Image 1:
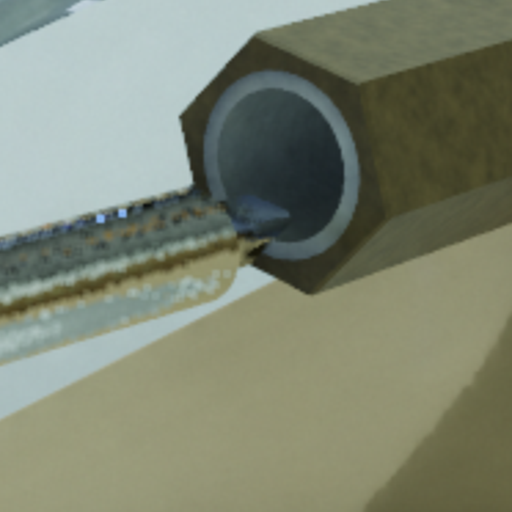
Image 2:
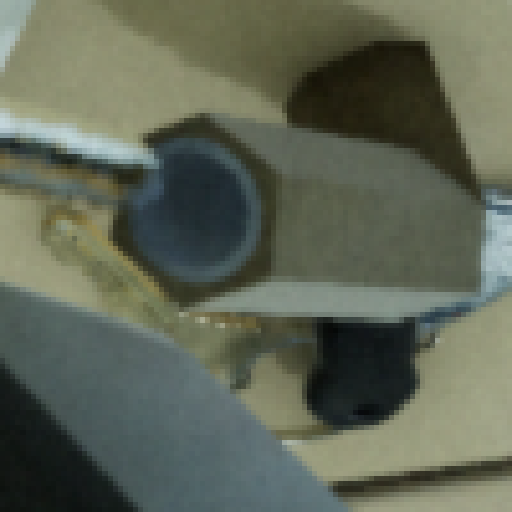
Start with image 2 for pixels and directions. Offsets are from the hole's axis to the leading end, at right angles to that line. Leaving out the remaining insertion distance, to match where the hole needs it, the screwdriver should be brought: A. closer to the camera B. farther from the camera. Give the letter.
A

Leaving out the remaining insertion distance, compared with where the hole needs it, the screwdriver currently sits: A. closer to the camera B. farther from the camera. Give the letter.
B

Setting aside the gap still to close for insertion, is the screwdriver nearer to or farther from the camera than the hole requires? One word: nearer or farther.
farther

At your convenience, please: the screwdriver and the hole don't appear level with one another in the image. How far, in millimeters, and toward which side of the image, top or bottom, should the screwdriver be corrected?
Toward the bottom, 2.5 mm

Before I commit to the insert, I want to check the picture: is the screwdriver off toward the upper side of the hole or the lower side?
It's off toward the upper side in the picture.

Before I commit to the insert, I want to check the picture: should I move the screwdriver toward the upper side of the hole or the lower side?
Move it toward the lower side in the picture.

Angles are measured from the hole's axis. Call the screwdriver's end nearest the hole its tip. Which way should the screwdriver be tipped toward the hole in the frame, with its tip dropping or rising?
rising

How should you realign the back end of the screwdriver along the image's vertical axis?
Tilt it down

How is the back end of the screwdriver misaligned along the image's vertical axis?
Tilted up

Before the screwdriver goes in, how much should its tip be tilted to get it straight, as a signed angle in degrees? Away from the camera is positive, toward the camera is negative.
-3°

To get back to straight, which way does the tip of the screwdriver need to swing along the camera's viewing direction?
Toward the camera
